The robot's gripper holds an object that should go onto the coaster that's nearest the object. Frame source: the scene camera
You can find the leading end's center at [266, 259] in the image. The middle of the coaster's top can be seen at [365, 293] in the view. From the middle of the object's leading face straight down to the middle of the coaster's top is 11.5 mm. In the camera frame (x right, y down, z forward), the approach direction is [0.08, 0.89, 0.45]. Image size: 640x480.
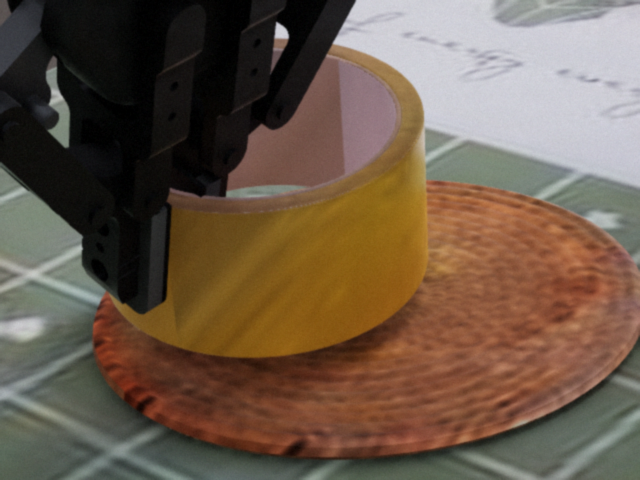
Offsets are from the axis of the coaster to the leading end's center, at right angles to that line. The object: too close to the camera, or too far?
Too far
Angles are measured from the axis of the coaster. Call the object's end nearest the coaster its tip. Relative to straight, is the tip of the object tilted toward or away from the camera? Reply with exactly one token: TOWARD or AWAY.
AWAY
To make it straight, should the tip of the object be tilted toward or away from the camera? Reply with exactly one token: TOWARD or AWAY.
TOWARD
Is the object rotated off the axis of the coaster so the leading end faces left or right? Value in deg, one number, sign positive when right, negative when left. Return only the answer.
-1
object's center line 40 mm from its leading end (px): [255, 137]
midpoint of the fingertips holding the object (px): [151, 258]
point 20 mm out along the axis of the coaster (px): [360, 230]
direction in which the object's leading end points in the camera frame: [0.06, 0.82, 0.56]
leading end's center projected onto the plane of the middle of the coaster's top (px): [270, 294]
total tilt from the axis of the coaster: 8°
